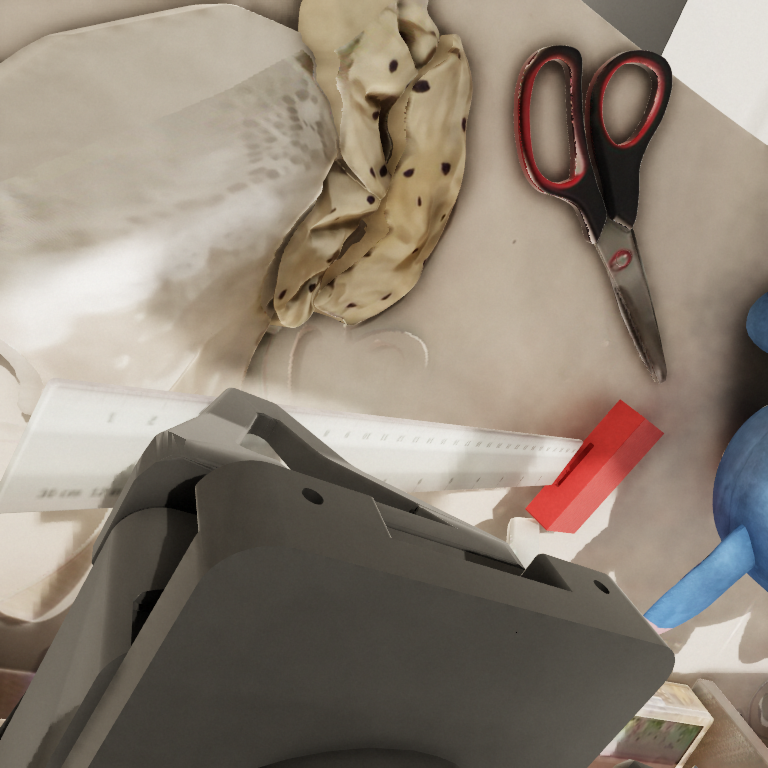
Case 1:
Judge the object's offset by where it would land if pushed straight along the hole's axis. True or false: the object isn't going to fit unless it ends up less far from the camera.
True
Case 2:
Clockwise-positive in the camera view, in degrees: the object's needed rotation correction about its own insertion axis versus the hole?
2°
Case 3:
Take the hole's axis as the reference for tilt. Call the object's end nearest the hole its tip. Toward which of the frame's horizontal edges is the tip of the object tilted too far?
Toward the top edge
